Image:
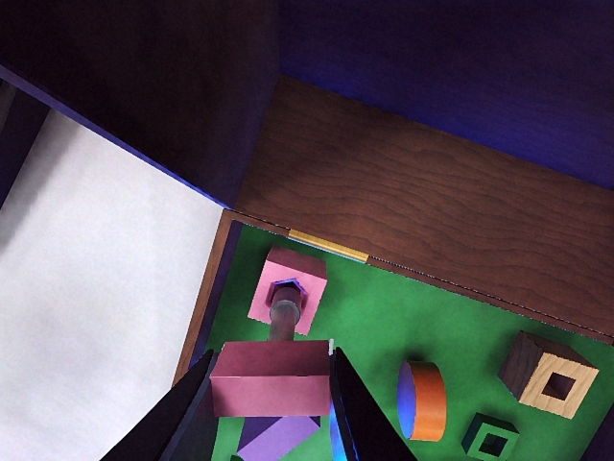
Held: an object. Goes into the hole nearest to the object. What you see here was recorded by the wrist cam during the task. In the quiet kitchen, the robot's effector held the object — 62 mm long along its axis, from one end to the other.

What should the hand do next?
It's lined up and straight, so push it straight in.
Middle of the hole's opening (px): [286, 299]
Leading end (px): [287, 300]
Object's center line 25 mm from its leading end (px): [282, 328]
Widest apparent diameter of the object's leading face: 28 px
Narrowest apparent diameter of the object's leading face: 26 px
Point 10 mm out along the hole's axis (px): [285, 309]
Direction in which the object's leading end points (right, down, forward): [0.02, -0.21, 0.98]
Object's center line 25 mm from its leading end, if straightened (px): [282, 329]
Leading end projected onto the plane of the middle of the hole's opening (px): [287, 299]
